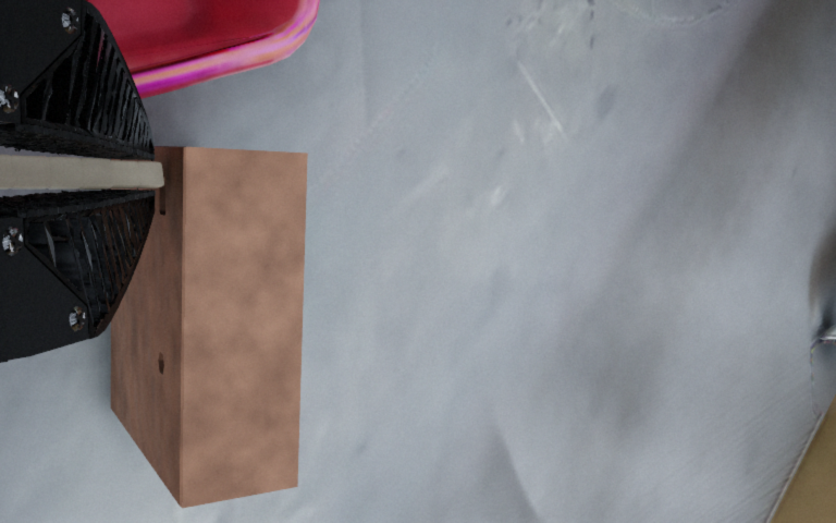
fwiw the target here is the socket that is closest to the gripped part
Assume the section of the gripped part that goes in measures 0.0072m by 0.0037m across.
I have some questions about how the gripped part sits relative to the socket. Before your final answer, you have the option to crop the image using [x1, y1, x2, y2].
[30, 90, 190, 250]
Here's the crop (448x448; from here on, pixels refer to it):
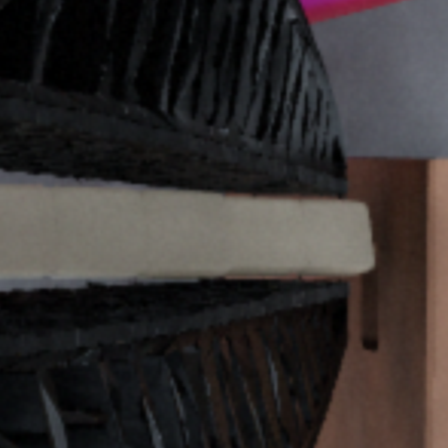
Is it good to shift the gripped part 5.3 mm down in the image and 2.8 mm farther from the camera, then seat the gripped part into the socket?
Not yet. Tilt the gripped part's tail end 18° farther from the camera, pivoting on its leading end. Turn it 14° clockwise, as seen from its tail end. Then make that move, and slide it straight in.
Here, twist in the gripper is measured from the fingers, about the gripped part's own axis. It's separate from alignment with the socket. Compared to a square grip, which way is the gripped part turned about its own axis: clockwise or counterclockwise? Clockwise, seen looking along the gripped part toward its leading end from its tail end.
Counterclockwise
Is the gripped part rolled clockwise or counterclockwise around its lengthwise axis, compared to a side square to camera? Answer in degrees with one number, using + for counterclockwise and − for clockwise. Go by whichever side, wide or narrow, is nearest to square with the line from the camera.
12
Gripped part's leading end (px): [363, 239]
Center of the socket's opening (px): [369, 296]
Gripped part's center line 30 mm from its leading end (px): [37, 232]
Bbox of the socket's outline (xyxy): [360, 241, 379, 351]
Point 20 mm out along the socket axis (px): [141, 291]
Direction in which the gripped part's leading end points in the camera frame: [0.65, -0.06, 0.76]
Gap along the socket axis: 1.3 mm
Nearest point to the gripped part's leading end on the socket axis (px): [356, 296]
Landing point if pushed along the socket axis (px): [377, 239]
